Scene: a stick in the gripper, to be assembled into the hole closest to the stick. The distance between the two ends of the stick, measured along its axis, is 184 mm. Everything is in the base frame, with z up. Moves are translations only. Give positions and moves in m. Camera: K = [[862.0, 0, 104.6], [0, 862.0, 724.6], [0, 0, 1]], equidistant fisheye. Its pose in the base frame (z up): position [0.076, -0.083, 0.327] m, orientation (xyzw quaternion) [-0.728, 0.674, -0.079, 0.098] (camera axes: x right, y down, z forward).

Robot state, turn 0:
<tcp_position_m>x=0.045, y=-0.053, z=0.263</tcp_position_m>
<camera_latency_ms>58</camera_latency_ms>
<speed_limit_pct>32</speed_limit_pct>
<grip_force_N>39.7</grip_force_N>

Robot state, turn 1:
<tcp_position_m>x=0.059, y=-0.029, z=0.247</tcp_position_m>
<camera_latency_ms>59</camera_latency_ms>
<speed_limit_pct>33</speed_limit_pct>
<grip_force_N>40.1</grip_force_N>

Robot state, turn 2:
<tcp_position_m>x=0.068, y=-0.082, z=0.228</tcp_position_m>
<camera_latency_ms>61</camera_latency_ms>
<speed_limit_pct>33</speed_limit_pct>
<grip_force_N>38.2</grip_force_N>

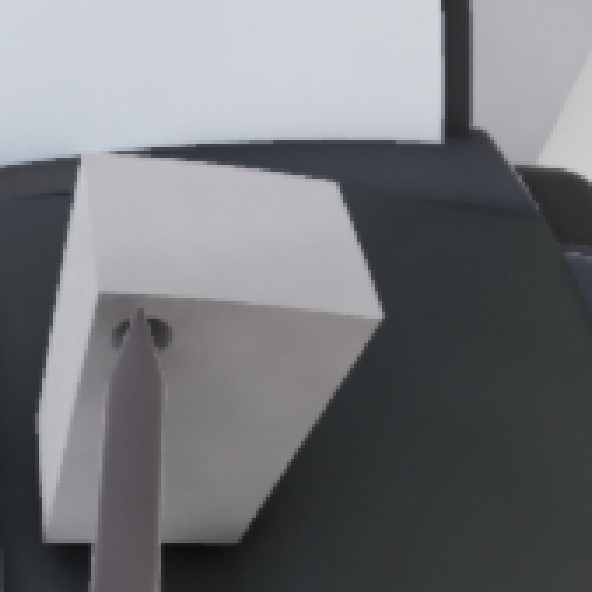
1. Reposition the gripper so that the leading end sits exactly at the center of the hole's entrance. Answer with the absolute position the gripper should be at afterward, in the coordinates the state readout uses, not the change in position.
x=0.070, y=-0.082, z=0.219
